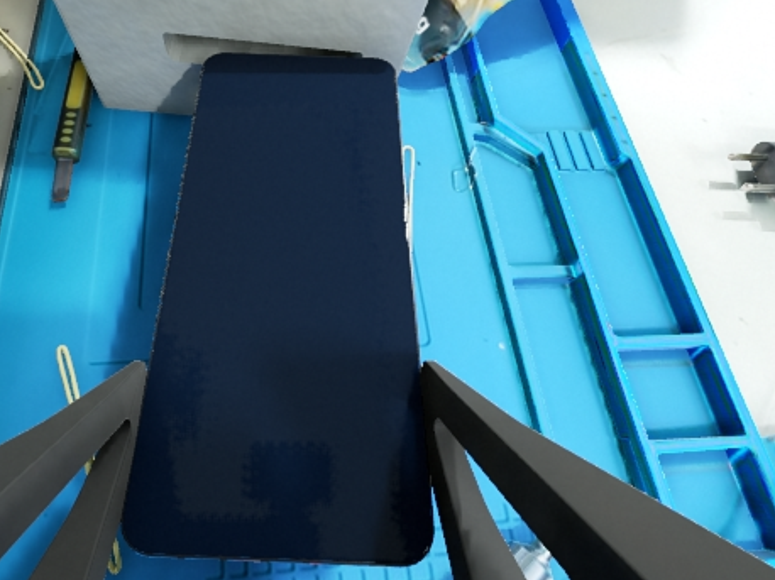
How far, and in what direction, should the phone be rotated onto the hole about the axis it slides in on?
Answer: 4.3 degrees clockwise

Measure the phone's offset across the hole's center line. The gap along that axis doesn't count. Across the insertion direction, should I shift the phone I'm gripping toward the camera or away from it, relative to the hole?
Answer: I should shift it away from the camera.

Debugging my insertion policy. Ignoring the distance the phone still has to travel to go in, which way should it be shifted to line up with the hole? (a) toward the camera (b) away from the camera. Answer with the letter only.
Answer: b

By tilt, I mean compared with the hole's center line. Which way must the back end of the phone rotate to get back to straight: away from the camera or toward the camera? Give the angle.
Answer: Away from the camera, 2.6°

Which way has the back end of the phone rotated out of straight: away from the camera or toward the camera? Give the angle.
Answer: Toward the camera, 2.6°

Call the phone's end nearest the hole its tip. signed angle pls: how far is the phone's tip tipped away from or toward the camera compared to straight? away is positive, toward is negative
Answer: +2.6°

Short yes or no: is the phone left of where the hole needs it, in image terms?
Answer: No

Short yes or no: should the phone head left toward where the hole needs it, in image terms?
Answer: Yes
